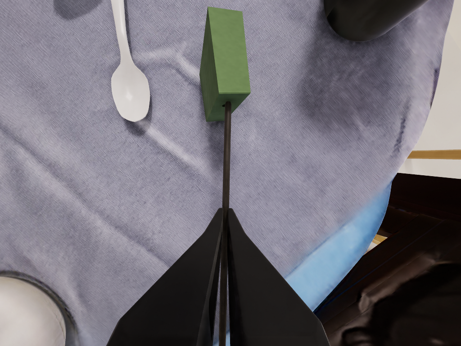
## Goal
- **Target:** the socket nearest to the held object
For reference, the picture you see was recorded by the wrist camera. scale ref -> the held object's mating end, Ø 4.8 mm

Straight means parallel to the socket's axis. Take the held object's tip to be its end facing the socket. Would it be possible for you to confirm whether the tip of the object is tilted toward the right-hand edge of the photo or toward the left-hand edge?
It is tilted toward the right-hand edge.
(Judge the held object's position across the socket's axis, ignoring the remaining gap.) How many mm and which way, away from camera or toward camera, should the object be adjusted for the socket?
8 mm away from the camera.
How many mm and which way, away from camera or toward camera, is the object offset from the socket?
8 mm toward the camera.
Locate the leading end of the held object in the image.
[228, 102]
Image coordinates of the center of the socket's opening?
[226, 105]
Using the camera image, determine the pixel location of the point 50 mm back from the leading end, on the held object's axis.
[226, 176]
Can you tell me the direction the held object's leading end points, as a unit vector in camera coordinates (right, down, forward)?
[0.03, -0.99, -0.14]
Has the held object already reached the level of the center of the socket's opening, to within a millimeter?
yes
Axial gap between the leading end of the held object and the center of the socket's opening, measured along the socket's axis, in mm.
1 mm
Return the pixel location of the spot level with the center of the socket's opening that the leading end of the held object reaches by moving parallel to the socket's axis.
[228, 101]
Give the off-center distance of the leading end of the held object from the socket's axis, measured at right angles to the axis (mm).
8 mm
